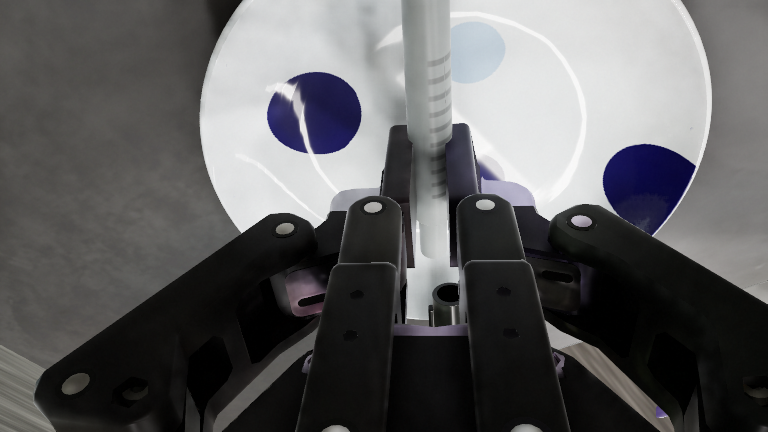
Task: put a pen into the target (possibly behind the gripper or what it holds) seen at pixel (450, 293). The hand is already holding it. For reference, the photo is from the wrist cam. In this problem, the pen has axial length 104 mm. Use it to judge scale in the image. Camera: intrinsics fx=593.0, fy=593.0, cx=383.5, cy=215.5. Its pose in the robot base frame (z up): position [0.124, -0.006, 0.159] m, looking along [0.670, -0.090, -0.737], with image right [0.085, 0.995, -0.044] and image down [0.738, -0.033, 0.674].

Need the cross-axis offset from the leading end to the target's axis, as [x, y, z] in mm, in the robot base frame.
[-0.3, 5.0, 2.1]

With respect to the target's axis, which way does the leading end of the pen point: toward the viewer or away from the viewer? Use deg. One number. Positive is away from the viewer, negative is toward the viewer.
16

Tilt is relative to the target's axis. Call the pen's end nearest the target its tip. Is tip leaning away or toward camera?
away

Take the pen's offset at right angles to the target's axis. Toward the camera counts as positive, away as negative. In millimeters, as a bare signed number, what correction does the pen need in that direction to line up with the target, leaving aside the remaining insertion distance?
2.1

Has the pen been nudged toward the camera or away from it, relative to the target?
Away from it

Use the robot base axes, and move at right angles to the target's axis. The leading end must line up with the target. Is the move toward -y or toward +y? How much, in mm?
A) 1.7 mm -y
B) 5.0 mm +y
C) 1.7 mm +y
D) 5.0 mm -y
B

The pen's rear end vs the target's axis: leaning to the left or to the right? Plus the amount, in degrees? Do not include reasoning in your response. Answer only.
0°

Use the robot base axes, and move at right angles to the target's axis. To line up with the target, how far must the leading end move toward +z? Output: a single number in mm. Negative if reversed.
2.1

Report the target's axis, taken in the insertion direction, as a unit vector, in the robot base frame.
[0.99, 0.00, 0.16]

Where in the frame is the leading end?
(433, 248)

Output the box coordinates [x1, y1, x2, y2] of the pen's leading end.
[420, 237, 447, 258]

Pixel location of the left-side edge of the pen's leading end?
(420, 248)

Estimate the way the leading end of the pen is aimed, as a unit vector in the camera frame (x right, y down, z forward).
[0.08, 0.65, 0.75]

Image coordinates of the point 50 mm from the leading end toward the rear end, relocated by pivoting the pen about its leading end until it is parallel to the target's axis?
(427, 102)

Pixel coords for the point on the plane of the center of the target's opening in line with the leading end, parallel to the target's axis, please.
(435, 289)

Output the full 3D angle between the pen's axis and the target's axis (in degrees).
16°
